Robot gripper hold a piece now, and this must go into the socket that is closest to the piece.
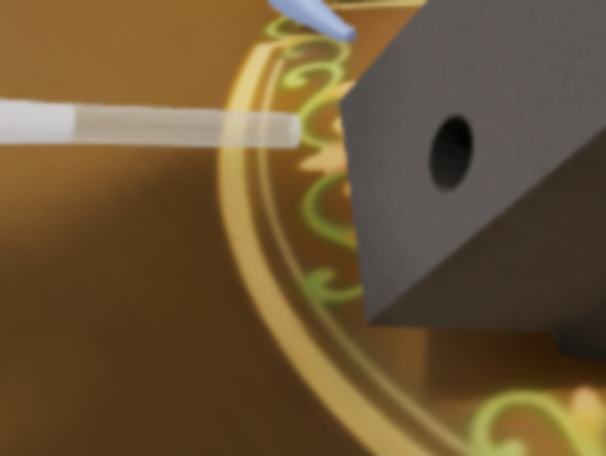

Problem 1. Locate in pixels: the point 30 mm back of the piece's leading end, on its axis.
(43, 123)
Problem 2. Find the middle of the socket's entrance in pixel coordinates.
(450, 152)
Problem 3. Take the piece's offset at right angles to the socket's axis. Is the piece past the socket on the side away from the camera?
No
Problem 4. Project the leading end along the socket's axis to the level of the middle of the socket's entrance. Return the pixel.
(460, 160)
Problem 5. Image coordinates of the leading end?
(295, 130)
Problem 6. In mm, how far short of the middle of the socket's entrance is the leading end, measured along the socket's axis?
27.7 mm
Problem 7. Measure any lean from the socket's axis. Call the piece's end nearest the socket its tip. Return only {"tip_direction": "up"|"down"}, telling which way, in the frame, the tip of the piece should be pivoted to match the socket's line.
{"tip_direction": "down"}
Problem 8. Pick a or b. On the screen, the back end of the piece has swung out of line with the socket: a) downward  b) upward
a
